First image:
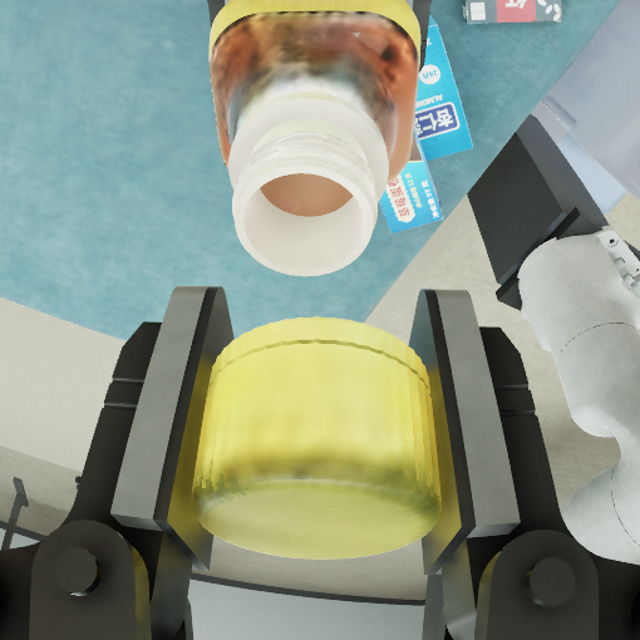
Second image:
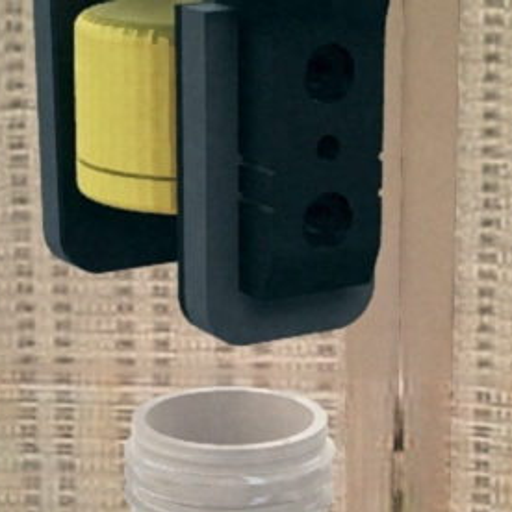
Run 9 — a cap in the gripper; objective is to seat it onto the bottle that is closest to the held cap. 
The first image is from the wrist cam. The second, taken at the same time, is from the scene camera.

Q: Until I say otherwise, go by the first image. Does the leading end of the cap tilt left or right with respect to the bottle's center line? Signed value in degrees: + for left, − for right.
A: 0
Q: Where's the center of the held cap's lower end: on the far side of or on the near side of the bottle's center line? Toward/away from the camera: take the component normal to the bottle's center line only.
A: far side
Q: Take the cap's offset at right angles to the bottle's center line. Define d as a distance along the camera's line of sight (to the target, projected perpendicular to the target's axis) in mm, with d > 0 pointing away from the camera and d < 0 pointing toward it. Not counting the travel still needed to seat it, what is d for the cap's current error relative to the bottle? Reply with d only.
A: 5
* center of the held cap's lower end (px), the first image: [319, 387]
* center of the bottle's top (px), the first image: [303, 225]
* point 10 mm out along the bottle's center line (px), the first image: [300, 261]
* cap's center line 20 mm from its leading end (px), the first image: [315, 520]
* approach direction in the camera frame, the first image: [0.02, -0.75, 0.67]
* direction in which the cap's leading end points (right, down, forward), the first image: [0.01, -0.75, 0.66]
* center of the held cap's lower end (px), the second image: [206, 187]
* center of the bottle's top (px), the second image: [229, 416]
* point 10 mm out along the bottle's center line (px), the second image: [229, 341]
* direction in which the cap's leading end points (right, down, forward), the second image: [0.01, 0.96, 0.29]
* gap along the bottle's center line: 31 mm
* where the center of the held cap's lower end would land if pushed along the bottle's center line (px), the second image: [207, 431]
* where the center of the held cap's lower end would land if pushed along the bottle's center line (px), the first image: [324, 248]
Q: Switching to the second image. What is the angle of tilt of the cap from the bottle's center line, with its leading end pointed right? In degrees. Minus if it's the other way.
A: 0
